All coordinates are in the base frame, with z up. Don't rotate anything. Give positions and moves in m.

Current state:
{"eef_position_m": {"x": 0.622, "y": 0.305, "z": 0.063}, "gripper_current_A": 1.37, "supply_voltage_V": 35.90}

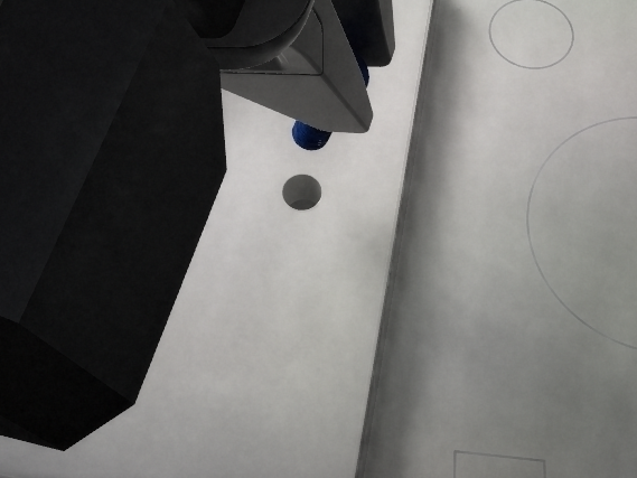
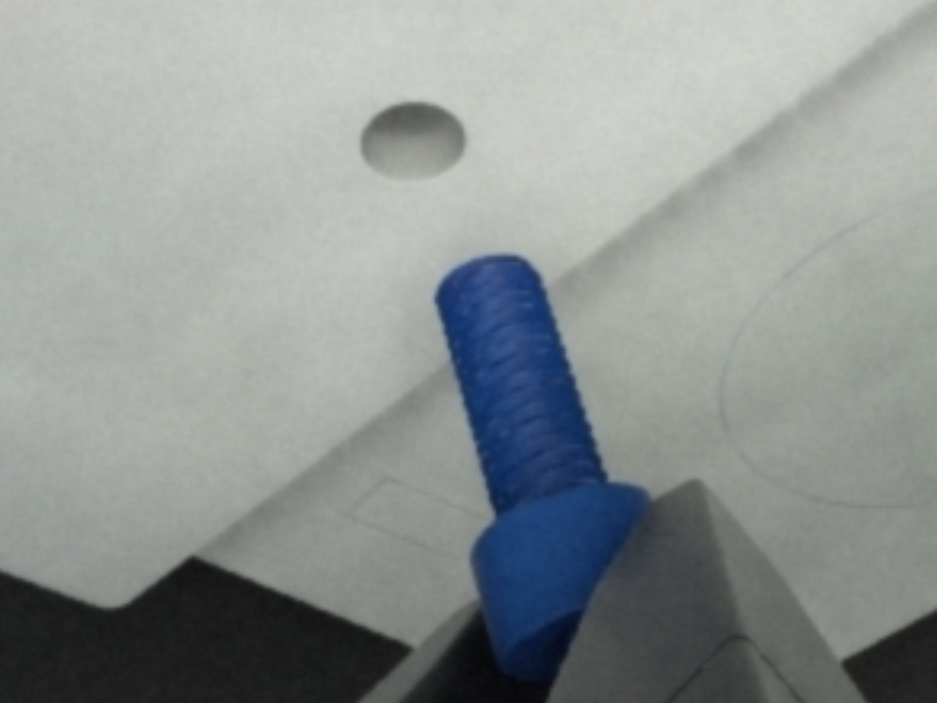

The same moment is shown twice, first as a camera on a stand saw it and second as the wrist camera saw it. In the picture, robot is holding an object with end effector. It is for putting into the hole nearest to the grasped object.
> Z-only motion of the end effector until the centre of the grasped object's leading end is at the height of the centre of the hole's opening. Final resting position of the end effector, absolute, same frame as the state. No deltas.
{"x": 0.622, "y": 0.305, "z": 0.043}
